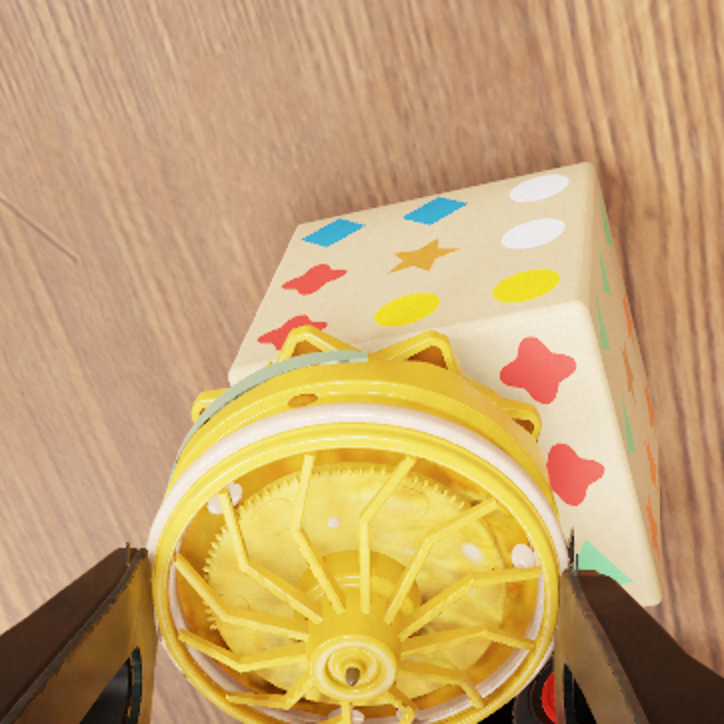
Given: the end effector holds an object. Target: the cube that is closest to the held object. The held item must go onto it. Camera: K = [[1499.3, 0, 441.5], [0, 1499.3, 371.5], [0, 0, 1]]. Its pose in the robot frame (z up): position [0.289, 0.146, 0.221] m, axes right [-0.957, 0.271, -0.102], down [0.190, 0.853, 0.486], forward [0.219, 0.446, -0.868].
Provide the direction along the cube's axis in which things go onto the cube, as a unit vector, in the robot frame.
[0.00, 0.00, -1.00]
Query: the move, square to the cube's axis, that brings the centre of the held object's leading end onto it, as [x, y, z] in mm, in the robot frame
[-9.0, 8.1, 0.0]
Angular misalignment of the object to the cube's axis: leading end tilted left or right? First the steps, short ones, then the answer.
Leading end at (365, 483)
30 mm back along its center line: (355, 633)
If it were straight, that would be at (327, 626)
The difference has a component of 29.3 px right
At about 8.7 px/mm, that's 29.3 / 8.7 = 3.4 mm
Its rear end leans asin(3.4 / 30) = 7° that way, so its leading end points left
Answer: left
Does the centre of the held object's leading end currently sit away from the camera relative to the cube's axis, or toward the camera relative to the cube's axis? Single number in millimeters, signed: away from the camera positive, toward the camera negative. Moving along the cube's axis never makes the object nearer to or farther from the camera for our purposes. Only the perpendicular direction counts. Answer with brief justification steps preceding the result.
Leading end at (365, 483), cube at (451, 495)
Gap along the axis ≈ 6.2 mm
Pushed straight on, it lands at (372, 458)
Its miss has a component of 19.3 px toward the camera
Scale that way ≈ 6.1 px/mm
Offset = 19.3 / 6.1 = 3.2 mm
Answer: -3.2
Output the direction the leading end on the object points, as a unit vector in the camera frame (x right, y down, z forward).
[-0.01, -0.51, 0.86]
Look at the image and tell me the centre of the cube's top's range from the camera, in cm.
20.6 cm
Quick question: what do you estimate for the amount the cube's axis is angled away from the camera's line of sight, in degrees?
34 deg
